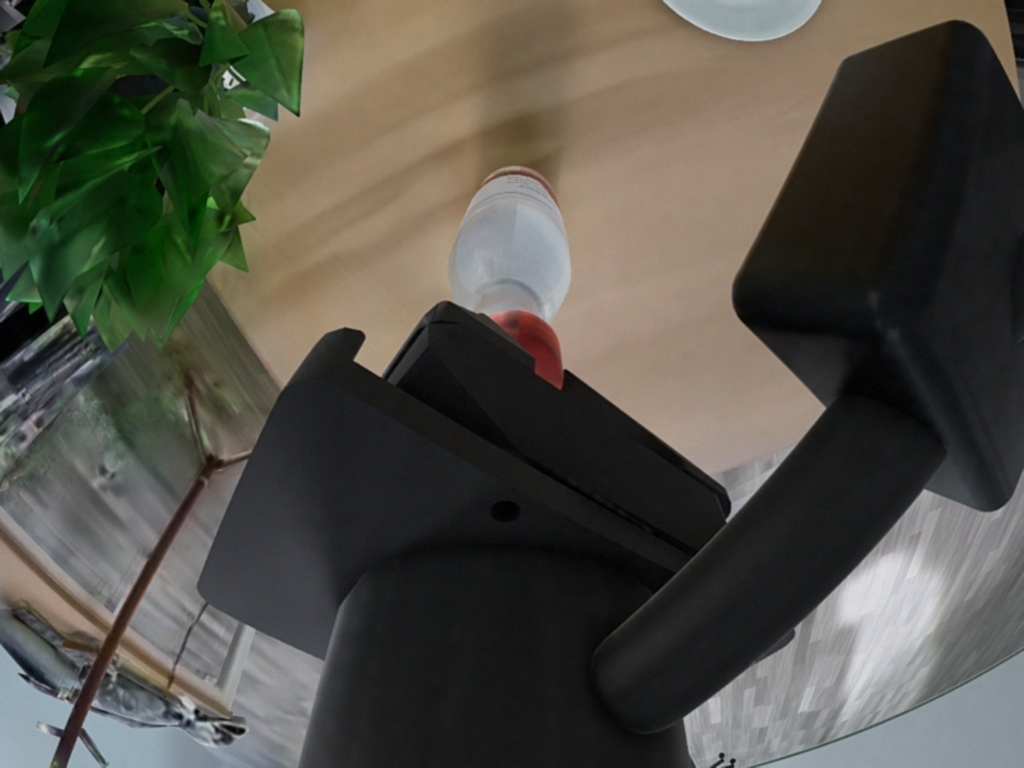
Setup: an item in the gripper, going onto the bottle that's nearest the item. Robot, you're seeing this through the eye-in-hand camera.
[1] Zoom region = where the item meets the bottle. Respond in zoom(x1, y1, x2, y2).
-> zoom(430, 240, 620, 430)
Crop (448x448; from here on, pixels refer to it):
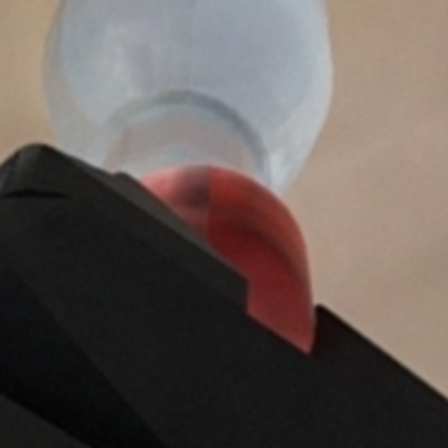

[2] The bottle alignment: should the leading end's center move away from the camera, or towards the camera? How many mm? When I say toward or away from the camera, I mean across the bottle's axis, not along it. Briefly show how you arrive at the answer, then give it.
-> Leading end at (195, 271), bottle at (173, 218)
Gap along the axis ≈ 22.8 mm
Pushed straight on, it lands at (198, 199)
Its miss has a component of 20.8 px towards the camera
Scale that way ≈ 5.65 px/mm
Offset = 20.8 / 5.65 = 3.7 mm
Answer: away, 3.7 mm

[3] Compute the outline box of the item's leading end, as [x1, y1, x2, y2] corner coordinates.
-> [83, 165, 308, 367]

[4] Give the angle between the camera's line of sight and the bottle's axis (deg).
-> 27 deg

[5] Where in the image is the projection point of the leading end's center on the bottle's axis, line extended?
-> (167, 292)
